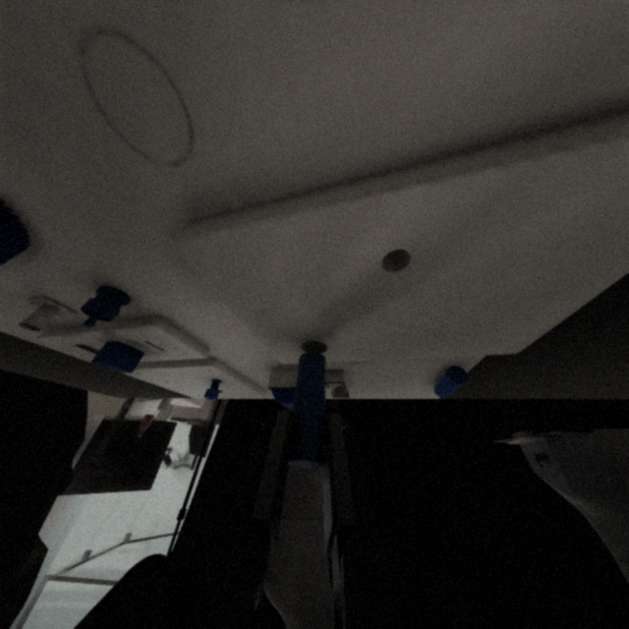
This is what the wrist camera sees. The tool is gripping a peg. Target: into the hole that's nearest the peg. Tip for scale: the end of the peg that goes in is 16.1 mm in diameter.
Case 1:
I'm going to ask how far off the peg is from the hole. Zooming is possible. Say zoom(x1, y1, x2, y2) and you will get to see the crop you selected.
zoom(210, 270, 410, 470)
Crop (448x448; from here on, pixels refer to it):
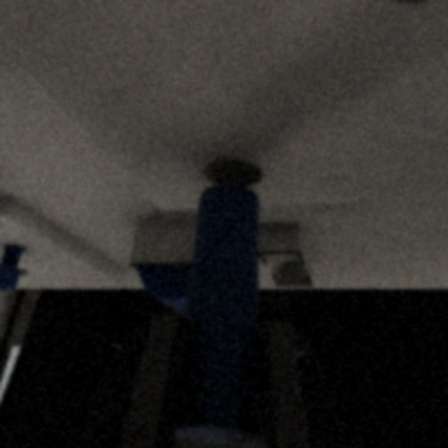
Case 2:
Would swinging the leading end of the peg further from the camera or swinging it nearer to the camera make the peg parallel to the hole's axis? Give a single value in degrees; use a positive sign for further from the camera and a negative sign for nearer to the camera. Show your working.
If it were straight, the peg would be seen about 67° from end-on
It's seen about 56° from end-on
Its rear end leans 67 - 56 = 11° nearer to the camera, so its leading end points further from the camera
=> -11
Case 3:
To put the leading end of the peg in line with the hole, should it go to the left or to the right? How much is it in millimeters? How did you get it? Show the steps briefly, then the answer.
Leading end at (229, 200), hole at (233, 174)
Gap along the axis ≈ 8.7 mm
Pushed straight in, it lands at (231, 170)
Its miss has a component of 2.0 px to the left
Scale that way ≈ 3.56 px/mm
Offset = 2.0 / 3.56 = 0.6 mm
=> 0.6 mm right
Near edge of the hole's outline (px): (234, 159)
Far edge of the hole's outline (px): (232, 187)
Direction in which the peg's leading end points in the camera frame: [0.04, -0.67, 0.74]
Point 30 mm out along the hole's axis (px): (226, 287)
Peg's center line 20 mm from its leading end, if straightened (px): (224, 279)
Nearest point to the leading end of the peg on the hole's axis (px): (231, 203)
